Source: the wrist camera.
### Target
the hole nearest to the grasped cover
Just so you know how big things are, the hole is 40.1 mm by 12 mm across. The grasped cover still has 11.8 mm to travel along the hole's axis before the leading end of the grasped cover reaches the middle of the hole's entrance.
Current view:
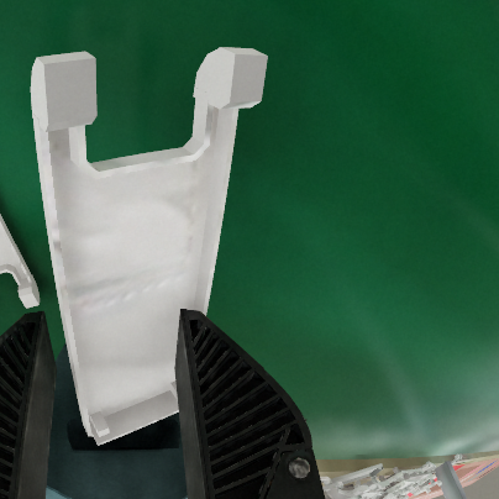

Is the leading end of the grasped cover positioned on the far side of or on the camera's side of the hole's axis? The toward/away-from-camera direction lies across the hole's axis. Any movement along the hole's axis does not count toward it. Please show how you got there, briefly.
Leading end at (140, 414), hole at (125, 434)
Gap along the axis ≈ 11.8 mm
Pushed straight in, it lands at (134, 430)
Its miss has a component of 6.6 px away from the camera
Scale that way ≈ 2.45 px/mm
Offset = 6.6 / 2.45 = 2.7 mm
So: Far side
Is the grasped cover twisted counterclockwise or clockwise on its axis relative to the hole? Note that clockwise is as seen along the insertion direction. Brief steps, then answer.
Across its leading end, its midline runs from (87, 435) to (190, 393)
Matched to the hole, that would run from (83, 419) to (196, 408)
So it's rolled about 19° counterclockwise
So: Counterclockwise
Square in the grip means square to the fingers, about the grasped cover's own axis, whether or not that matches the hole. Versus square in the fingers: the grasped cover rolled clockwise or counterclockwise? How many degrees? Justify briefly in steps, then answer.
Across its leading end, its midline runs from (87, 435) to (190, 393)
Square in the fingers, that would run from (83, 415) to (197, 412)
So it's rolled about 24° counterclockwise
So: Counterclockwise, 24°
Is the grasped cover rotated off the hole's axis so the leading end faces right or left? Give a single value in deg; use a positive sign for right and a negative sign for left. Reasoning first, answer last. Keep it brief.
Leading end at (140, 414)
50 mm back along its center line: (143, 305)
If it were straight, that would be at (181, 306)
The difference has a component of 36.5 px left
At about 4.26 px/mm, that's 36.5 / 4.26 = 8.6 mm
Its back end leans asin(8.6 / 50) = 10° that way, so its leading end points right
So: +10
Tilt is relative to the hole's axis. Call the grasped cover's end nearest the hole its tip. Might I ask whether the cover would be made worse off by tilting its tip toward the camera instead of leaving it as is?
No
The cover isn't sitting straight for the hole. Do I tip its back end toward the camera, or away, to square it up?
Away
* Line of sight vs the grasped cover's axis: 30°
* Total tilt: 11°
